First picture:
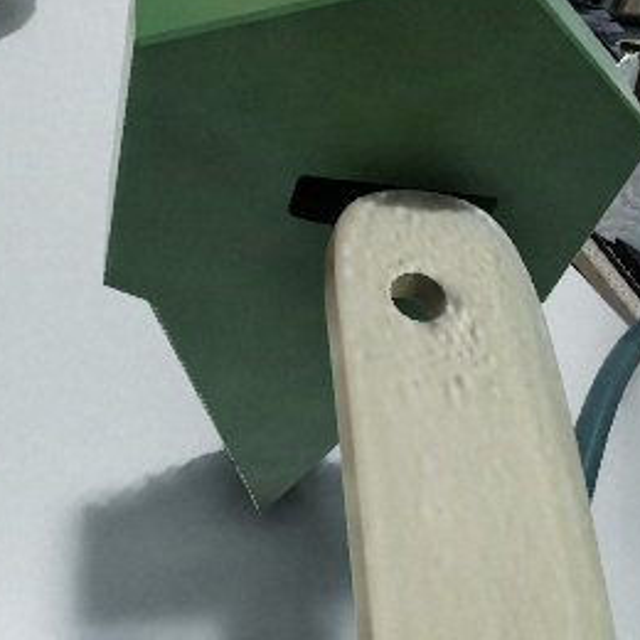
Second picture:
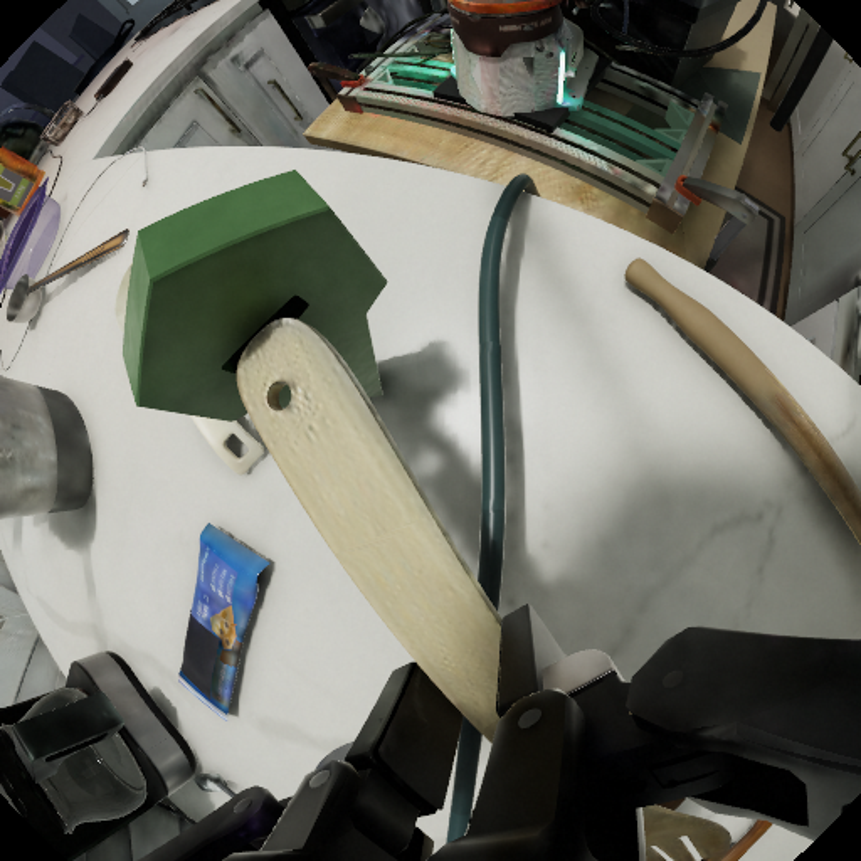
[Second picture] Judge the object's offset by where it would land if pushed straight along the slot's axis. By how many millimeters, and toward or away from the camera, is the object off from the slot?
4 mm toward the camera.

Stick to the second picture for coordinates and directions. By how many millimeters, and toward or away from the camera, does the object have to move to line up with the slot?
4 mm away from the camera.

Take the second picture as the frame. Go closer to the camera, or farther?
Farther.

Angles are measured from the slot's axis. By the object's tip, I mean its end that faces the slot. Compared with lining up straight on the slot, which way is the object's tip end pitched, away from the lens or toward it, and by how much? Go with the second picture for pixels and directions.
Toward the lens, 6°

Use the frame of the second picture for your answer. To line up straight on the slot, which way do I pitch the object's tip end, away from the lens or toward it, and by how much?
Away from the lens, 6°
